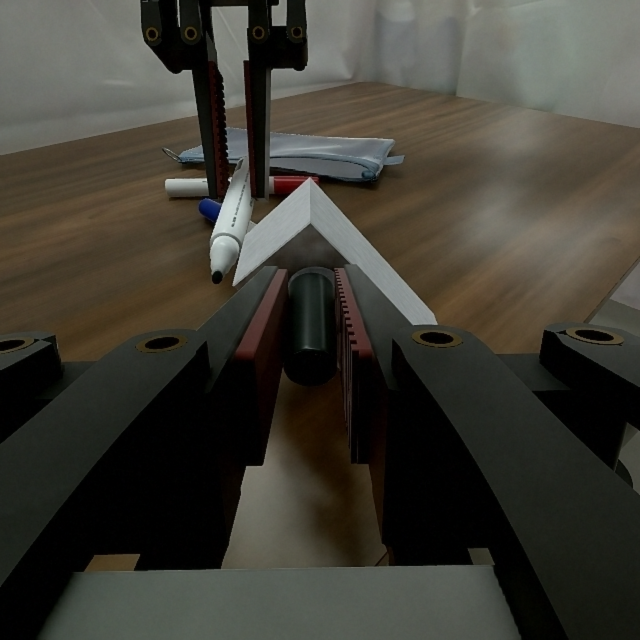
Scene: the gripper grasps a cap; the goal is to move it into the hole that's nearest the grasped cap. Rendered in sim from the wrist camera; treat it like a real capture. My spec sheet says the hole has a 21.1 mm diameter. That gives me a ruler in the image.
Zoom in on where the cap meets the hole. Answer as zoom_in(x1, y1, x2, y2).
zoom_in(200, 220, 420, 440)
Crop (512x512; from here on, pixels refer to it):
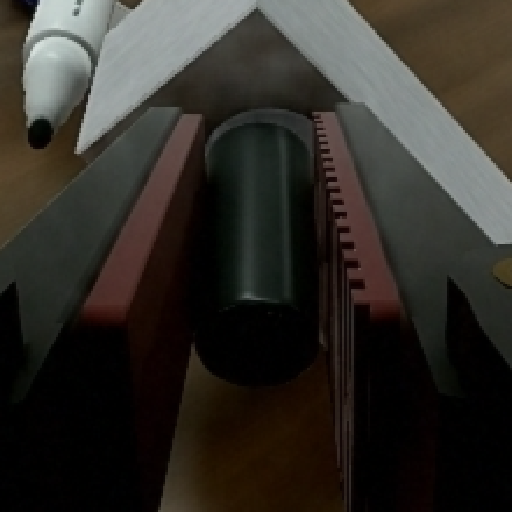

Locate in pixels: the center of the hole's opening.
(268, 165)

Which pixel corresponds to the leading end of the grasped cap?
(259, 168)

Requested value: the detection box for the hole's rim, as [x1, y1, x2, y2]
[201, 108, 335, 216]

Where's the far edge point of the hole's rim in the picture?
(269, 216)

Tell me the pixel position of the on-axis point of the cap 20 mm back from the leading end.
(258, 252)

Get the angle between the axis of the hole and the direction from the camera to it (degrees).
37

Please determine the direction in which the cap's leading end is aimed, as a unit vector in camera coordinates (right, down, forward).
[-0.01, -0.63, 0.78]

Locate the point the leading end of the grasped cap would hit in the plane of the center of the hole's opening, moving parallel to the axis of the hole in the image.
(259, 152)

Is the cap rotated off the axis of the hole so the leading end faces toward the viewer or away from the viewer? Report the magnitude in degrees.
2 degrees away

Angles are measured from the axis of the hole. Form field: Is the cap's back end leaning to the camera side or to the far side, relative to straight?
The back end leans 2° to the camera side.

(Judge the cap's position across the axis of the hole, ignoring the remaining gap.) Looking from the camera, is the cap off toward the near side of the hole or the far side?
Near side

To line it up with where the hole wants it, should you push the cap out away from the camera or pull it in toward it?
Push out

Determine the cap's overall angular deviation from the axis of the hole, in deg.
2
